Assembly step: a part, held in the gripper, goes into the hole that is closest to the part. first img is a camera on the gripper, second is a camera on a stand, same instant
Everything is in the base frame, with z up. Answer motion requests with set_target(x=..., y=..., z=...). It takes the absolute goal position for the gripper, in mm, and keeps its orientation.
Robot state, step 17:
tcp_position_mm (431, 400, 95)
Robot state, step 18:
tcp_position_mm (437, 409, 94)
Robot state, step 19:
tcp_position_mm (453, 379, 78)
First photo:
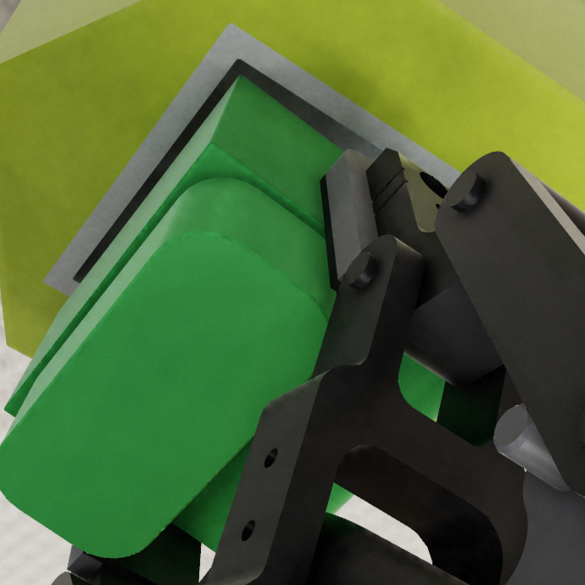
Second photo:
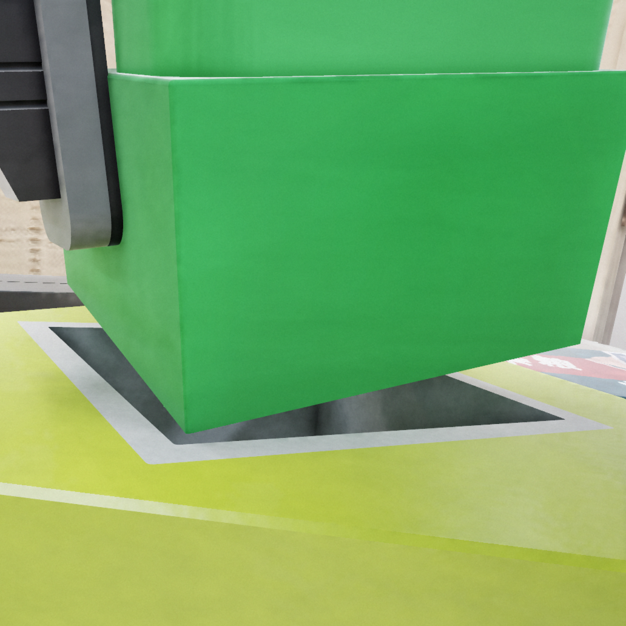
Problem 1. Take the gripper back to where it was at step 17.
set_target(x=431, y=400, z=95)
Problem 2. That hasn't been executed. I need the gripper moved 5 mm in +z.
set_target(x=453, y=379, z=83)
